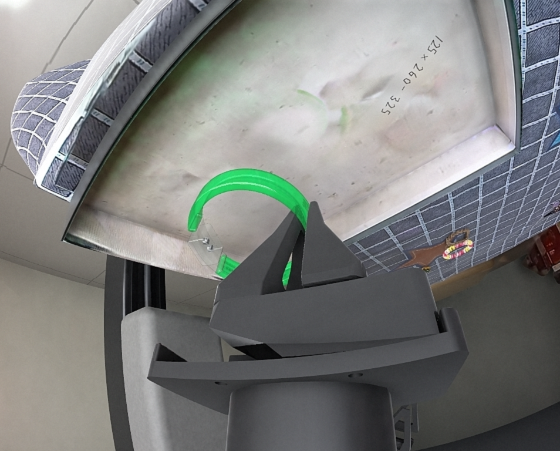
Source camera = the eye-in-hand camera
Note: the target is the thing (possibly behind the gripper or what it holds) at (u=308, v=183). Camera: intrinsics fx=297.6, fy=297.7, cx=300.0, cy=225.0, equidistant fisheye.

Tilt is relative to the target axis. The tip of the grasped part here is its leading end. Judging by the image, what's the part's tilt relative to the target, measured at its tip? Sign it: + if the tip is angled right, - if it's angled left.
11°
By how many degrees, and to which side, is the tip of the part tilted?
11° to the right
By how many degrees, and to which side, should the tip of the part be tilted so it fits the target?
11° to the left
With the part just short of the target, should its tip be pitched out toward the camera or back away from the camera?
Out toward the camera
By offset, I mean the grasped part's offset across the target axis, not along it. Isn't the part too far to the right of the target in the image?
No
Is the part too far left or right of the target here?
left
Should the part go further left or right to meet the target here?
right
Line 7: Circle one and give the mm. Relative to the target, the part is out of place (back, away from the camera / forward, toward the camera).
Back, away from the camera, 7.1 mm
